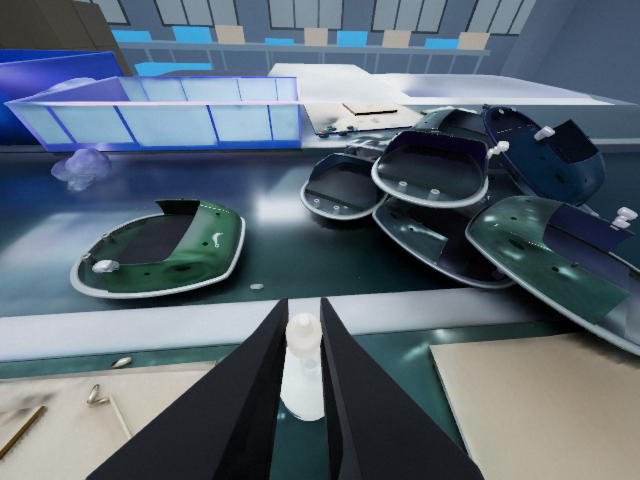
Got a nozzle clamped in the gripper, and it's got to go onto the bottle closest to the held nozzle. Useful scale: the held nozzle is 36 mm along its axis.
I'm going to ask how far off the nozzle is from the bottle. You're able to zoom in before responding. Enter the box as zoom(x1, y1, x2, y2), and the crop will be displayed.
zoom(260, 280, 380, 400)
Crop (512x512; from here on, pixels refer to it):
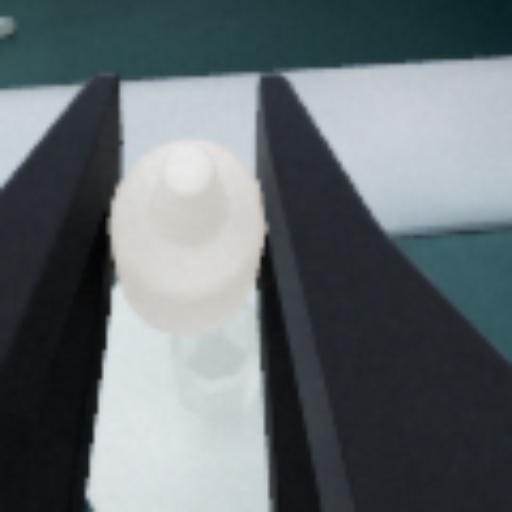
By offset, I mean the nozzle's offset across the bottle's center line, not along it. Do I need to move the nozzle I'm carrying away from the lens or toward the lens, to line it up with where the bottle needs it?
I need to move it toward the lens.
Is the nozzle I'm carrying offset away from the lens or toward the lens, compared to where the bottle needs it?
It's offset away from the lens.
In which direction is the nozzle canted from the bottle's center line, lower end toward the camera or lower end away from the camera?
Away
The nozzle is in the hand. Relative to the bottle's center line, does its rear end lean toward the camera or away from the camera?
Toward
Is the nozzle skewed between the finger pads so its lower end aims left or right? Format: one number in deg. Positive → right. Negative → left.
1
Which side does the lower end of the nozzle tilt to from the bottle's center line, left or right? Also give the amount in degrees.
0°
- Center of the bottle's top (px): (215, 338)
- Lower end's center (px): (188, 255)
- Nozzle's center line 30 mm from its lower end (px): (180, 181)
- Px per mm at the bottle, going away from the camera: 8.3
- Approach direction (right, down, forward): [-0.02, 0.71, 0.71]
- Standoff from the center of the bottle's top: 20.9 mm
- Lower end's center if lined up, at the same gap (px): (213, 285)
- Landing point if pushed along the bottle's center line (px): (193, 311)
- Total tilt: 7°
